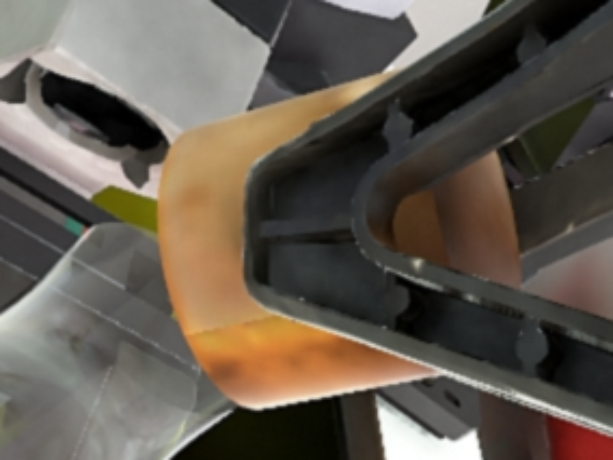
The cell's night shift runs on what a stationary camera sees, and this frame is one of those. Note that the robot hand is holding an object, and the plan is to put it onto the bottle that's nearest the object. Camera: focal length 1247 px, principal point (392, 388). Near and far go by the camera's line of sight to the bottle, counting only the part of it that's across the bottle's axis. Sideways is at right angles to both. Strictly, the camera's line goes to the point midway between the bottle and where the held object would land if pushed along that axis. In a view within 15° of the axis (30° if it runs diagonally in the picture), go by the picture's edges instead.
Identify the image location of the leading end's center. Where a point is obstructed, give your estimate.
(236, 268)
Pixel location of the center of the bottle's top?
(167, 316)
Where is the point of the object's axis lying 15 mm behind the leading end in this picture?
(359, 239)
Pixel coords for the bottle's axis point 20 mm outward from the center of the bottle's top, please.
(285, 213)
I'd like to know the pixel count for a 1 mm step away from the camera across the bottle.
5.0
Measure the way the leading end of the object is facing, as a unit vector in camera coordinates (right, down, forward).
[-0.92, 0.17, 0.35]
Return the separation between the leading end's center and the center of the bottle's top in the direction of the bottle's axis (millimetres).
9.9
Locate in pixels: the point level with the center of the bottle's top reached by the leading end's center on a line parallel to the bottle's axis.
(180, 316)
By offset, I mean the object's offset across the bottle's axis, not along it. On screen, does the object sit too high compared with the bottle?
No
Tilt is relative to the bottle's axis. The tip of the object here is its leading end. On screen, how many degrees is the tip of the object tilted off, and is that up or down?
24°, up
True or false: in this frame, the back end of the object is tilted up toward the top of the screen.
False
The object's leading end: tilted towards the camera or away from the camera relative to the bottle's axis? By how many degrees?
1 degree towards
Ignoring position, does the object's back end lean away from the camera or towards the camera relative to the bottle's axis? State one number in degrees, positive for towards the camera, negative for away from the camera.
-1
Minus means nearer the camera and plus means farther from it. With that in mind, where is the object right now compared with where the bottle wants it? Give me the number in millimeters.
+2.0 mm
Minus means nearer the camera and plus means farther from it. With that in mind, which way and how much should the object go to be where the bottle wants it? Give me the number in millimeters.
-2.0 mm
